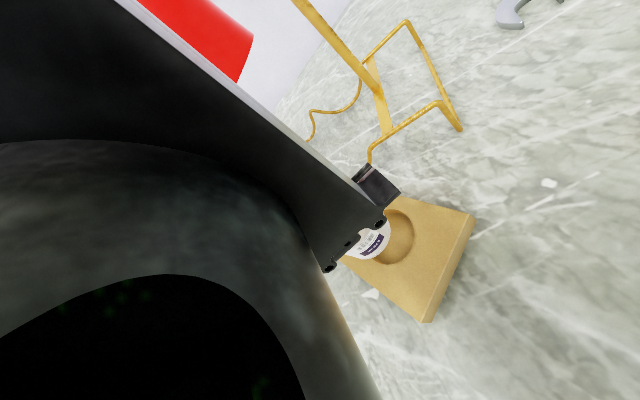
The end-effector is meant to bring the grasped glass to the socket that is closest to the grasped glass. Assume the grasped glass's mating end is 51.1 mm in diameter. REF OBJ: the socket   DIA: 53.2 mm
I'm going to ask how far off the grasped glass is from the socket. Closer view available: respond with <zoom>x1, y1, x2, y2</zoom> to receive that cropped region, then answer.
<zoom>300, 160, 440, 300</zoom>
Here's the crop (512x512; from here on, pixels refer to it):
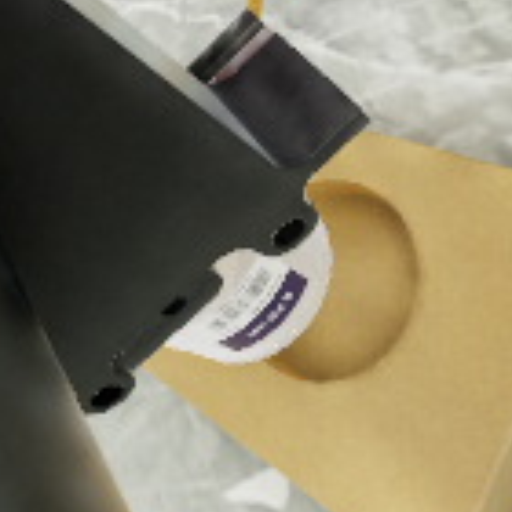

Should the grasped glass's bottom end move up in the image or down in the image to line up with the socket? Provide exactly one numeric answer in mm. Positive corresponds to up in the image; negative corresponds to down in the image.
5.8

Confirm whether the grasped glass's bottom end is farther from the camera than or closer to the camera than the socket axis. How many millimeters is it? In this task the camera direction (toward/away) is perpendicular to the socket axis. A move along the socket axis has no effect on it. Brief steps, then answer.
Leading end at [246, 272], socket at [317, 277]
Gap along the axis ≈ 10.9 mm
Pushed straight in, it lands at [270, 281]
Its miss has a component of 42.6 px farther from the camera
Scale that way ≈ 3.24 px/mm
Offset = 42.6 / 3.24 = 13.1 mm
Answer: farther, 13.1 mm

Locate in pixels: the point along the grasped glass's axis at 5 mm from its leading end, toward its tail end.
[236, 266]

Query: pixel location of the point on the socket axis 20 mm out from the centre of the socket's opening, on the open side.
[273, 259]

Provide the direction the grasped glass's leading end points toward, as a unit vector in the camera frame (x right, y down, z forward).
[0.68, 0.45, 0.58]

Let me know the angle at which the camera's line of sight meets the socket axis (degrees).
33 degrees

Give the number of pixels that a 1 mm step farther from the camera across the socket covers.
3.4

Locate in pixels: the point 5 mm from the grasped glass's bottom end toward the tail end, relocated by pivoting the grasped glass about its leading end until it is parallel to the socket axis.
[235, 268]
